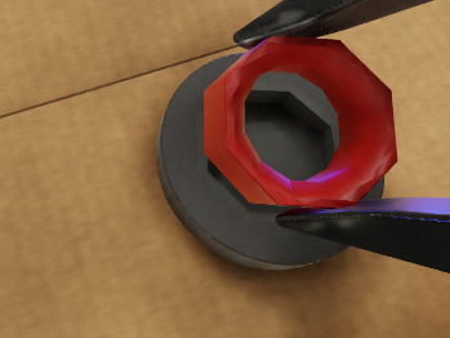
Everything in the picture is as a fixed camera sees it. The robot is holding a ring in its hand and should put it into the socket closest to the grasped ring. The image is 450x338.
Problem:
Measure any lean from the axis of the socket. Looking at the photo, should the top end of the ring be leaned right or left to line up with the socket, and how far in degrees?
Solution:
Left, 4°
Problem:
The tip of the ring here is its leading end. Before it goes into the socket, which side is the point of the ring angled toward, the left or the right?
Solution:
It's angled toward the left.
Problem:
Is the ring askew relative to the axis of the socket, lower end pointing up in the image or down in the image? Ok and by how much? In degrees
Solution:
Up, 12°
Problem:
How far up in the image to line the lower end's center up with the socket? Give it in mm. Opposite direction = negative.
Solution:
4.2
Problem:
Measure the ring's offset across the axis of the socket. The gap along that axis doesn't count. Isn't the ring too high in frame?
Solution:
No
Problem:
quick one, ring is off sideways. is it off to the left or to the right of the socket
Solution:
to the left
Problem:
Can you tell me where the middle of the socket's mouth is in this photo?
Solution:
(270, 148)
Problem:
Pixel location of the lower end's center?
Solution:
(278, 127)
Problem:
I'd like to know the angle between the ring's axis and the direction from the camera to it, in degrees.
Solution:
23°
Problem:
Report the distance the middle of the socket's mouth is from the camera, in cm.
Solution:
16.4 cm
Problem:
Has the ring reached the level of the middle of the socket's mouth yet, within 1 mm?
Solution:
No
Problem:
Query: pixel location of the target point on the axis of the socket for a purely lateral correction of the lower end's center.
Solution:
(311, 107)
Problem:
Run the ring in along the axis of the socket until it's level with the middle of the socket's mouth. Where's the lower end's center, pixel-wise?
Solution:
(242, 164)
